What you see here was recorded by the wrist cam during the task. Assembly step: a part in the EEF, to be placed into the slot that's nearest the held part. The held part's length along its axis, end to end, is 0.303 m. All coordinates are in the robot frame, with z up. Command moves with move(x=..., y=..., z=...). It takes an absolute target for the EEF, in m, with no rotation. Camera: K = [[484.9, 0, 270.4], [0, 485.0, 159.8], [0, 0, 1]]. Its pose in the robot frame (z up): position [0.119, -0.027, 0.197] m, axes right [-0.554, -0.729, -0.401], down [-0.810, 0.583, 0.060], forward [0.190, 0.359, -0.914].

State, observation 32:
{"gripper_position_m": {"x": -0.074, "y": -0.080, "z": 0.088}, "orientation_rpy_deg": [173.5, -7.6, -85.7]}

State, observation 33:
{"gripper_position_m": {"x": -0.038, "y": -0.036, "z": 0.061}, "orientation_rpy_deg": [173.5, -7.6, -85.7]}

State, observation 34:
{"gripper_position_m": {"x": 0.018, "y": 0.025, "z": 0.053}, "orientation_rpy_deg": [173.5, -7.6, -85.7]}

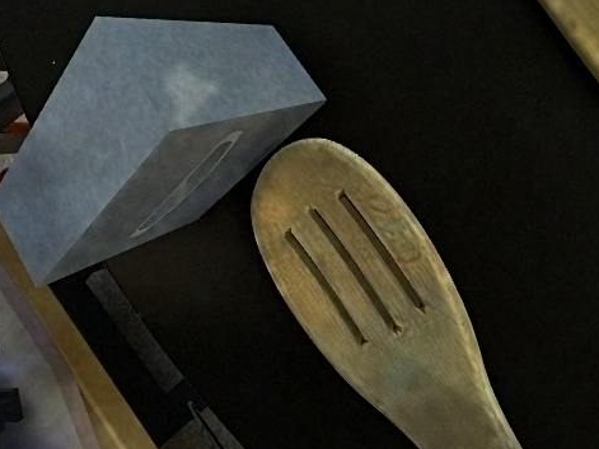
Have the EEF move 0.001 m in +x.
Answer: move(x=0.019, y=0.025, z=0.053)
